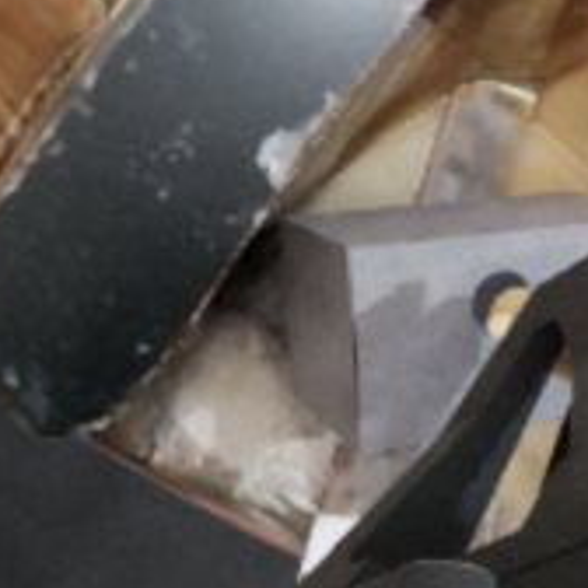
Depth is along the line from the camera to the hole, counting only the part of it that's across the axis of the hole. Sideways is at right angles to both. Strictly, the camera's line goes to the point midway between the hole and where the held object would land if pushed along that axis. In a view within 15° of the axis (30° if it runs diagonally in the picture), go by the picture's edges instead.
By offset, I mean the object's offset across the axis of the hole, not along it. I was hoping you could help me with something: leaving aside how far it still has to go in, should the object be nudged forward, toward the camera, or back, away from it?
back
